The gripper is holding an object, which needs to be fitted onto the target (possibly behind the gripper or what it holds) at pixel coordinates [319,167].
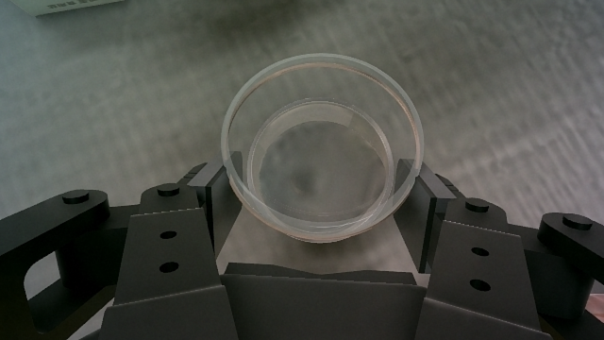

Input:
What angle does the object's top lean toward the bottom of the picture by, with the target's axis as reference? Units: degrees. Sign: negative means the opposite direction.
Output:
-15

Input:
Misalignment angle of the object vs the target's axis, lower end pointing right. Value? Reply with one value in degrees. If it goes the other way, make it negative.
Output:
-1

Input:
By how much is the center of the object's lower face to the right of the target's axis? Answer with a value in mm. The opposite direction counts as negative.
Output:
-0.1

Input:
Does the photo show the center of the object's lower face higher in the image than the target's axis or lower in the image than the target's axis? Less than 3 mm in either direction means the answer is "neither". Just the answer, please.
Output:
higher

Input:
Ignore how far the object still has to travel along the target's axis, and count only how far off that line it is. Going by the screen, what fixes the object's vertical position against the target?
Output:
Bring it lower

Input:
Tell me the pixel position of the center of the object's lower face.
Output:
[321, 142]

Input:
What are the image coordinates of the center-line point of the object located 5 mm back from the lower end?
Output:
[321, 135]

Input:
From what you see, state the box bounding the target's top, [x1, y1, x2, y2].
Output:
[246, 96, 394, 243]

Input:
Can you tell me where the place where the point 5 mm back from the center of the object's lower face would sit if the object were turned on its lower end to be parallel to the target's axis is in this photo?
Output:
[321, 139]

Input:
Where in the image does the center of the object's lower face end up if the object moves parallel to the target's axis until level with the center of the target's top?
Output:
[319, 158]

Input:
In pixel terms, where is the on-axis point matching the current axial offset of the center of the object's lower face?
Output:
[321, 154]
